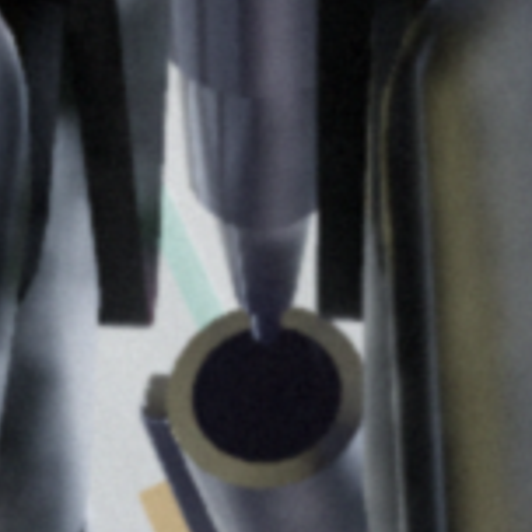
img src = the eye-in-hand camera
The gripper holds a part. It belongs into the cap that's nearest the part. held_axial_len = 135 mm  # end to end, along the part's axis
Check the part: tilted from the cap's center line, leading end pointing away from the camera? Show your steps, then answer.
Leading end at (266, 340)
20 mm back along its center line: (259, 105)
If it were straight, that would be at (199, 138)
The difference has a component of 16.4 px away from the camera
At about 17.44 px/mm, that's 16.4 / 17.44 = 0.9 mm
Its rear end leans asin(0.9 / 20) = 3° that way, so its leading end points towards the camera
=> no

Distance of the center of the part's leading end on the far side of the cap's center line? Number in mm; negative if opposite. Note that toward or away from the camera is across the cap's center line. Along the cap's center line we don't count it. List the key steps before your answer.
Leading end at (266, 340), cap at (266, 393)
Gap along the axis ≈ 2.8 mm
Pushed straight in, it lands at (274, 365)
Its miss has a component of 24.0 px away from the camera
Scale that way ≈ 16.69 px/mm
Offset = 24.0 / 16.69 = 1.4 mm
=> 1.4

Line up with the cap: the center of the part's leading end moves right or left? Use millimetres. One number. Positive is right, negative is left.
-0.9

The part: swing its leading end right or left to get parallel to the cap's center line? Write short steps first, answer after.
Leading end at (266, 340)
20 mm back along its center line: (259, 105)
If it were straight, that would be at (199, 138)
The difference has a component of 68.0 px right
At about 20.93 px/mm, that's 68.0 / 20.93 = 3.2 mm
Its rear end leans asin(3.2 / 20) = 9° that way, so its leading end points left
=> right
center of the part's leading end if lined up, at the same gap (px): (257, 368)
